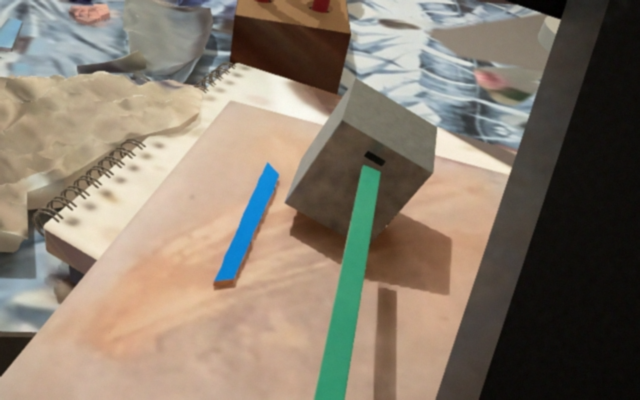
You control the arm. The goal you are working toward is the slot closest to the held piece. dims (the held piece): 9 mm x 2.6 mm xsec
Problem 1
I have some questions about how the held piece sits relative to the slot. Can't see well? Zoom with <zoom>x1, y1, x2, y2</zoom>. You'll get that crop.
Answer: <zoom>330, 130, 430, 230</zoom>
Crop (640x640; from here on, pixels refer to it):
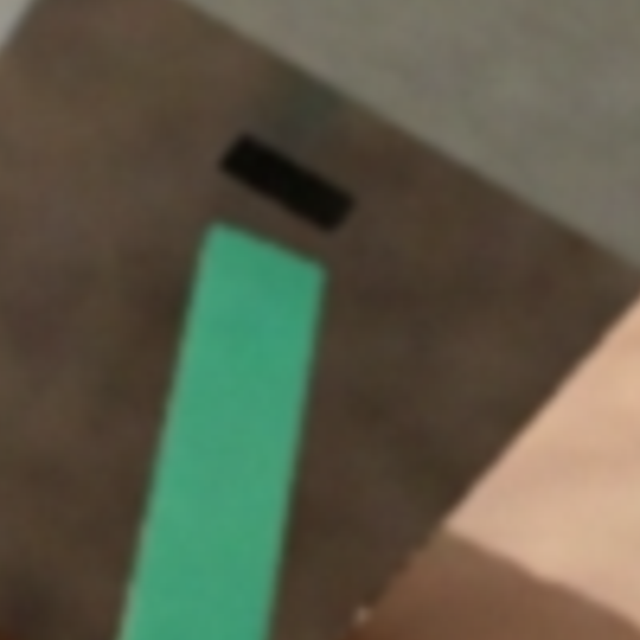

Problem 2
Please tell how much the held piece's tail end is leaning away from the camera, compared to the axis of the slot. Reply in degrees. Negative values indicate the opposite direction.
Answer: -12

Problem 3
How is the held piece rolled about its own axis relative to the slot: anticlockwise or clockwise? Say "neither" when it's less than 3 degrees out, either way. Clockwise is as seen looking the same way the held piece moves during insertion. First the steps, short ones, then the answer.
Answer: Across its leading end, its midline runs from [206, 234] to [321, 278]
Matched to the slot, that would run from [212, 224] to [315, 288]
So it's rolled about 11° anticlockwise
Answer: Anticlockwise

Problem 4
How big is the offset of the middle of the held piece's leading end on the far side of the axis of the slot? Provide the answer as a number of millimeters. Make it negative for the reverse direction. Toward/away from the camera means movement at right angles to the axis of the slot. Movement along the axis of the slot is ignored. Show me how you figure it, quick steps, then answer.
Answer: Leading end at [264, 256], slot at [287, 183]
Gap along the axis ≈ 6.4 mm
Pushed straight in, it lands at [274, 208]
Its miss has a component of 27.0 px further from the camera
Scale that way ≈ 11.17 px/mm
Offset = 27.0 / 11.17 = 2.4 mm
Answer: 2.4

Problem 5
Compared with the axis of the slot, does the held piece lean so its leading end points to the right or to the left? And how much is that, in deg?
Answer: Left, 1 degree

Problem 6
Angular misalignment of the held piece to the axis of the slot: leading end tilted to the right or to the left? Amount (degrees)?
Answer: Left, 1 degree
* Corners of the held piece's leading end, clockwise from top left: [213, 219], [327, 263], [314, 293], [200, 249]
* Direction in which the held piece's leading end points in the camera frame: [0.14, -0.43, 0.89]
